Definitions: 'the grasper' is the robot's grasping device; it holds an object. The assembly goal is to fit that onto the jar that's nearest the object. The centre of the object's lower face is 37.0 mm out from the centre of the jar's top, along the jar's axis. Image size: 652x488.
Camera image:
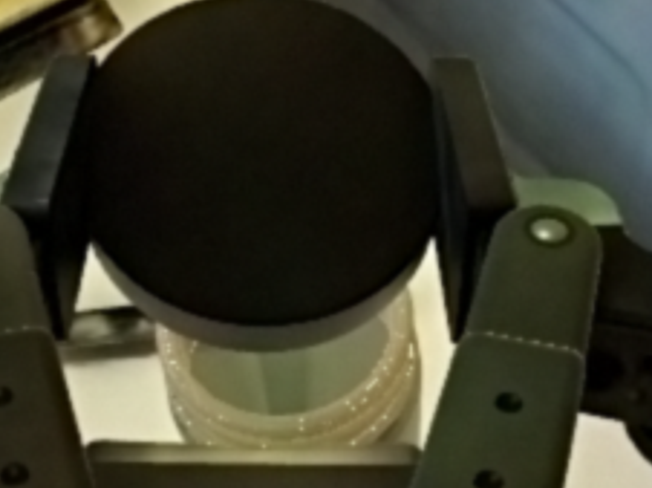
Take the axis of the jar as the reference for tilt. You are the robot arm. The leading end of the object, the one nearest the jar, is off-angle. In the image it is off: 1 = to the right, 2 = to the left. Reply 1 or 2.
2
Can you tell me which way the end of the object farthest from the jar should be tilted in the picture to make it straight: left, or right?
Left
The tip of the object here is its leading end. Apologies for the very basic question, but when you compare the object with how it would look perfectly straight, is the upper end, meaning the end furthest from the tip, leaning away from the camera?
No
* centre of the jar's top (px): (283, 316)
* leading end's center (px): (258, 185)
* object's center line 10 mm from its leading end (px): (259, 154)
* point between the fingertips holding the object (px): (260, 106)
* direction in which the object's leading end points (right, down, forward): [0.00, 0.57, 0.82]
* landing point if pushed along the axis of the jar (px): (283, 316)
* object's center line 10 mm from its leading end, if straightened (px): (250, 141)
